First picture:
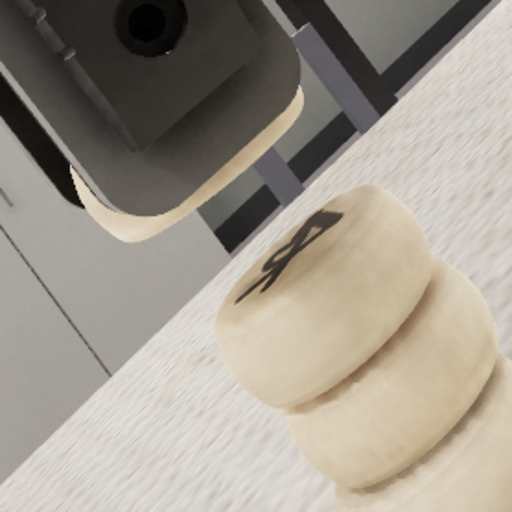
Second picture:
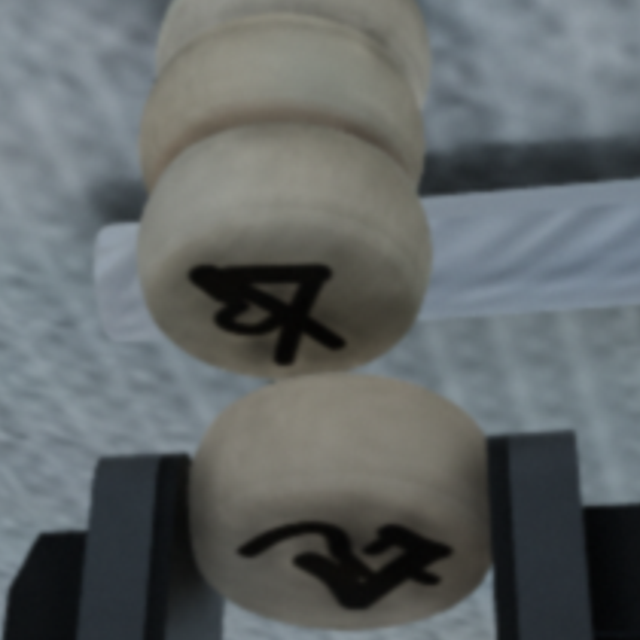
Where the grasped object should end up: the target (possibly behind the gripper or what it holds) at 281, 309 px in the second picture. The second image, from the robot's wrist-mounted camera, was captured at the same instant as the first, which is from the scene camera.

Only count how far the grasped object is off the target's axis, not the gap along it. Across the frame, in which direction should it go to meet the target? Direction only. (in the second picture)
left
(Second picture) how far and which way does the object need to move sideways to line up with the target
5.7 mm left
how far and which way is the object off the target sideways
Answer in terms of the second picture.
5.7 mm right
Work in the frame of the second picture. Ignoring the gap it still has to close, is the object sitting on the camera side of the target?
No
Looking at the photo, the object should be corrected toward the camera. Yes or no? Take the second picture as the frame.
Yes
